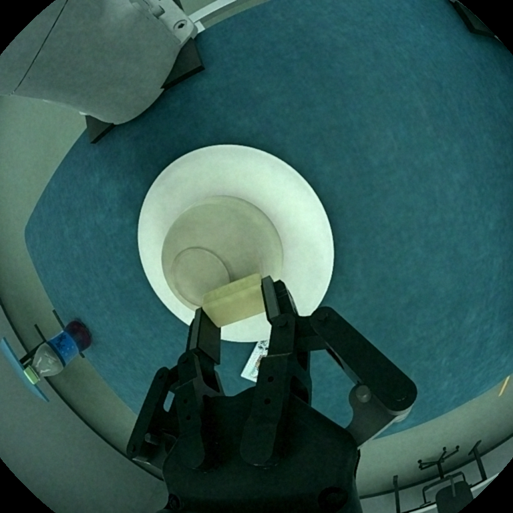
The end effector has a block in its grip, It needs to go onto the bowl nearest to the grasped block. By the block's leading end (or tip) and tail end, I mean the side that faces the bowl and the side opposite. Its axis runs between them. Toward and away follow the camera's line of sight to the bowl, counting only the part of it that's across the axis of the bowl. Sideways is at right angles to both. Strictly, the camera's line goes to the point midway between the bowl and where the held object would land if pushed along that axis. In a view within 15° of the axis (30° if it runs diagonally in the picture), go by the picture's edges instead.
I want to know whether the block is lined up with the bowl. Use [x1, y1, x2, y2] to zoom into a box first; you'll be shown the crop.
[130, 190, 360, 420]
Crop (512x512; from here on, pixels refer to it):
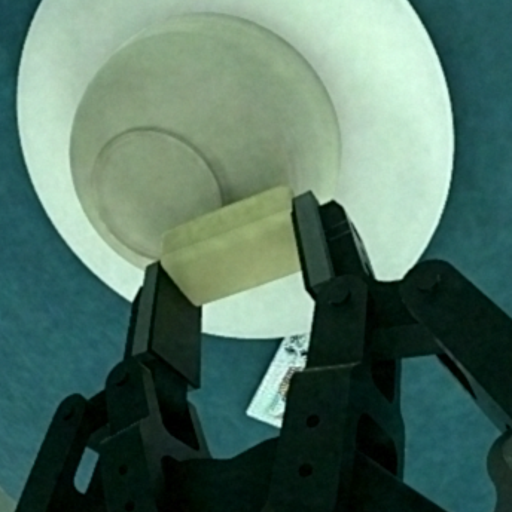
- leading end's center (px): (237, 230)
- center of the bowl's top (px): (154, 199)
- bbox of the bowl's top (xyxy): [91, 128, 223, 262]
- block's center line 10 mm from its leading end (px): (239, 253)
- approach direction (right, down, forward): [0.20, -0.32, 0.93]
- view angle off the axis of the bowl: 36°
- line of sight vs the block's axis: 44°
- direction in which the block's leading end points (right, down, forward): [-0.13, -0.56, 0.82]
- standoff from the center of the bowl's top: 7 mm
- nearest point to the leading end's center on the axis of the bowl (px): (144, 208)
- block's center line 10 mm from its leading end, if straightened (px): (228, 246)
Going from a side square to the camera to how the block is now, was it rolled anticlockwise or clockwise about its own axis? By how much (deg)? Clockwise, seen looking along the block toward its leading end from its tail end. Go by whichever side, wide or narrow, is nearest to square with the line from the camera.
21° anticlockwise
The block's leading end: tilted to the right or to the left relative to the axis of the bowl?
left
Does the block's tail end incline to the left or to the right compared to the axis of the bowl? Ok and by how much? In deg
24° right
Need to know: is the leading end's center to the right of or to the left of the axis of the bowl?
right
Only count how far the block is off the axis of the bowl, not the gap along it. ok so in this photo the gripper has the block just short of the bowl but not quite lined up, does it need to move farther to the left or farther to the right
farther to the left
